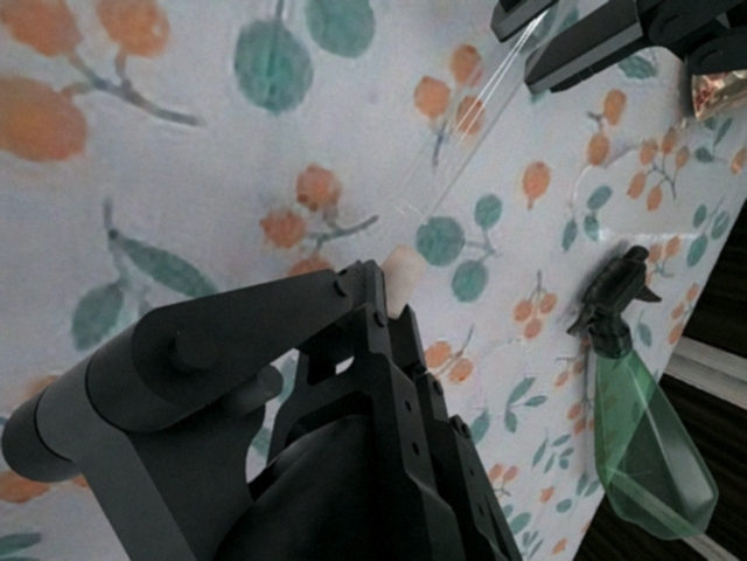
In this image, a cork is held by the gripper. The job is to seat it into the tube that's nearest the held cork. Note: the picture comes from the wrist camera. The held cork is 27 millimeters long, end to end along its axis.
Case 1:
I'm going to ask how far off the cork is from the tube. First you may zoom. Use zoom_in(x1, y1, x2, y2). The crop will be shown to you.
zoom_in(360, 150, 530, 320)
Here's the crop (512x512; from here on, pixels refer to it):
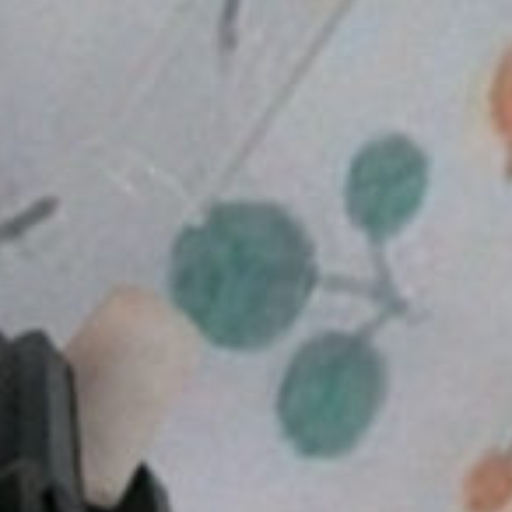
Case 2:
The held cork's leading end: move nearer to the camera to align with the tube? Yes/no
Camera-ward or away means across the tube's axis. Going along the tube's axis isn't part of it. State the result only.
yes
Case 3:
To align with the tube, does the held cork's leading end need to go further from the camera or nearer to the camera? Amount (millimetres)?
nearer, 9.5 mm
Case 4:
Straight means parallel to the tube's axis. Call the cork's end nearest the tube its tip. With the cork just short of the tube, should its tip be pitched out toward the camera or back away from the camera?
Out toward the camera
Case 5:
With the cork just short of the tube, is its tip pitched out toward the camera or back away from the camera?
Back away from the camera
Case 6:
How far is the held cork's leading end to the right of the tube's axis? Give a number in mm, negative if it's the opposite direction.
12.2
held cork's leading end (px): (157, 318)
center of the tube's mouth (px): (142, 185)
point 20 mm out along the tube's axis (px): (59, 307)
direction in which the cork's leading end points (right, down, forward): [0.55, -0.79, 0.27]
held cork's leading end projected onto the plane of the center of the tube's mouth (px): (206, 246)
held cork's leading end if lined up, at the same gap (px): (89, 263)
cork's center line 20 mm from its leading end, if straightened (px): (79, 432)
